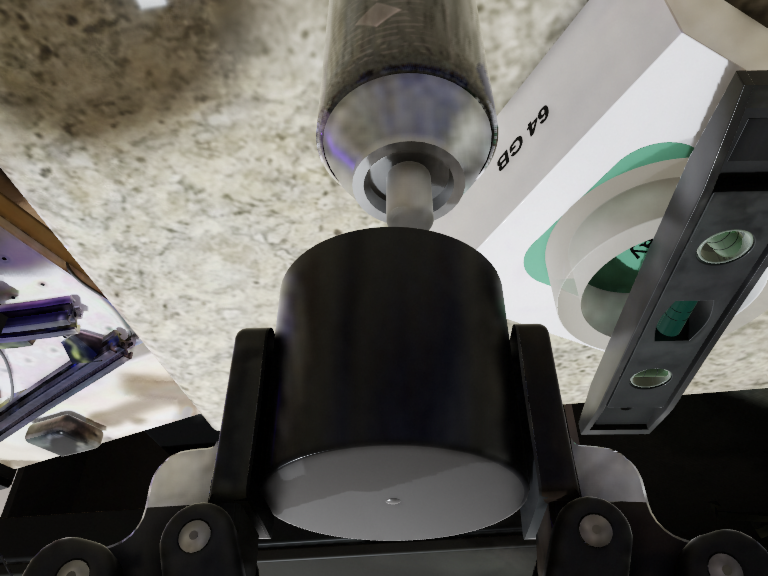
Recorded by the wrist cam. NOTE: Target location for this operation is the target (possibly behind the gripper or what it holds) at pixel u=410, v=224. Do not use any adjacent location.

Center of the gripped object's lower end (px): (391, 301)
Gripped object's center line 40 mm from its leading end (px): (392, 465)
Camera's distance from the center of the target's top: 16.6 cm
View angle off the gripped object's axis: 53.2°
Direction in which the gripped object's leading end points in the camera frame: [0.00, -0.79, 0.61]
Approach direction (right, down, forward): [0.00, -0.78, 0.62]
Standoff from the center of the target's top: 23.0 mm
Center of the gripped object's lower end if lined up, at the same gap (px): (412, 296)
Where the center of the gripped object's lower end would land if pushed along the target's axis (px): (390, 229)
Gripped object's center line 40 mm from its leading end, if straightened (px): (393, 464)

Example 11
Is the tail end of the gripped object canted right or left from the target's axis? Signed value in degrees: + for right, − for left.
-0.3

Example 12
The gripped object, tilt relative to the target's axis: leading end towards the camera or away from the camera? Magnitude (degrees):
Towards, 0.7°

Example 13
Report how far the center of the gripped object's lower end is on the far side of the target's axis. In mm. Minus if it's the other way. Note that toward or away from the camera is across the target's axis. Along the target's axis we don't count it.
1.7
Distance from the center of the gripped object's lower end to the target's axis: 5.3 mm
